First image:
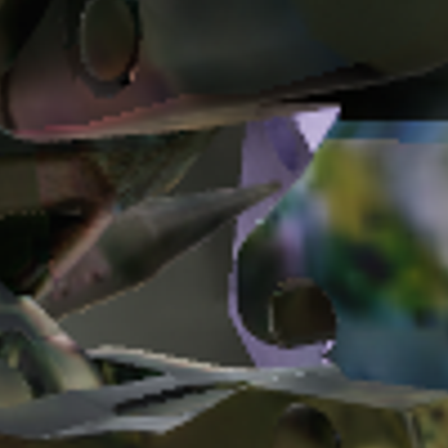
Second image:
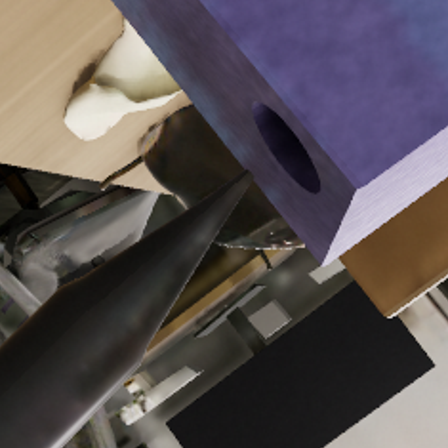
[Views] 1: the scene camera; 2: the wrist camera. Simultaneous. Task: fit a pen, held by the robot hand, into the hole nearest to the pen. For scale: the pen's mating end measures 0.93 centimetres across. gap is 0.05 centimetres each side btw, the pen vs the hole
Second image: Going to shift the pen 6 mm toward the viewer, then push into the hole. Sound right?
Not yet. Swing the pen's tail end 10.2 degrees toward the top of the picture, pivoting on its leading end. Then make that move, and slide it straight in.
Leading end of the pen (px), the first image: [279, 184]
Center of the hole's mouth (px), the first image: [279, 135]
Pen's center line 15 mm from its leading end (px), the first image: [174, 225]
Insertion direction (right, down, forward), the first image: [0.93, -0.36, 0.03]
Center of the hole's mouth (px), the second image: [285, 148]
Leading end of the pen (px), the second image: [250, 173]
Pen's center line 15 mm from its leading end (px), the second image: [144, 281]
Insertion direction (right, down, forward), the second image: [0.81, -0.56, 0.17]
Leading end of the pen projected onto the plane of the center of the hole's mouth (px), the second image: [272, 157]
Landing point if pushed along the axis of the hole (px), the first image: [299, 176]
